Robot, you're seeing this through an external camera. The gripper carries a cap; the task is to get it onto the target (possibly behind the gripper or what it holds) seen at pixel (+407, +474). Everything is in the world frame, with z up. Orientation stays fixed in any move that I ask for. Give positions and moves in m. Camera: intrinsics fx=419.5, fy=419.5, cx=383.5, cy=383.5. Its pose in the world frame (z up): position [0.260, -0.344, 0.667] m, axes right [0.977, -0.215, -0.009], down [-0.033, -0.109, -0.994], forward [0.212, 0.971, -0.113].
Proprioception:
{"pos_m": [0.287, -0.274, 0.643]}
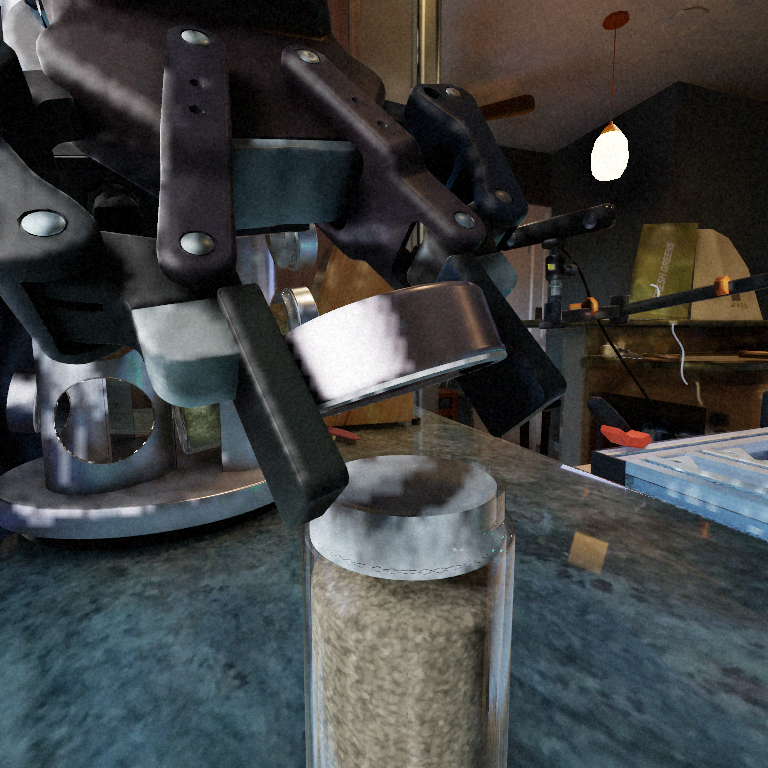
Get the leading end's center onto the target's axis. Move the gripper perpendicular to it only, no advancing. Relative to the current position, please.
[0.002, 0.002, 0.000]
